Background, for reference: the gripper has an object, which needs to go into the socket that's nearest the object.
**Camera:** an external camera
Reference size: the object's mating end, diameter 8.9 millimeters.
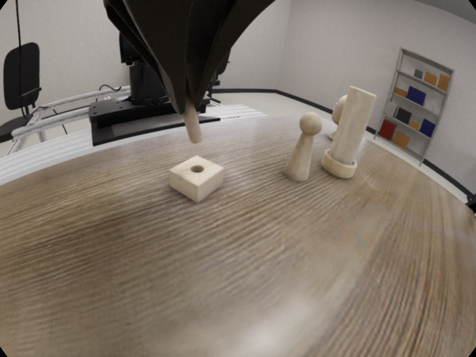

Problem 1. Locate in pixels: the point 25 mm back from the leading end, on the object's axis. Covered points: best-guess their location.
(187, 106)
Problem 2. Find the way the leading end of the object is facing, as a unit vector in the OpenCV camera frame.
[0.13, 0.73, 0.67]
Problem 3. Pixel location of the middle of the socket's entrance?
(197, 168)
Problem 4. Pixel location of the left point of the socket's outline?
(190, 168)
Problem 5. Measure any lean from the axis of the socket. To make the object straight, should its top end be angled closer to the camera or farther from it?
It should be angled farther from the camera.
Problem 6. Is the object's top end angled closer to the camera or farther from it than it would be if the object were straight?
It's angled closer to the camera.
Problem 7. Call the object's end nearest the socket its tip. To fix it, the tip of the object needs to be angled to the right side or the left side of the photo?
It needs to be angled to the left side.
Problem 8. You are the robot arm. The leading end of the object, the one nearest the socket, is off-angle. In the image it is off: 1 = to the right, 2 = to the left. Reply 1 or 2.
1
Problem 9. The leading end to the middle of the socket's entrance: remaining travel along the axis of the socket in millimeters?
22.7 mm
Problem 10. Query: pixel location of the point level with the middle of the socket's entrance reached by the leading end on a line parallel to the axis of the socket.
(196, 169)
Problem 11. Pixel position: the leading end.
(197, 140)
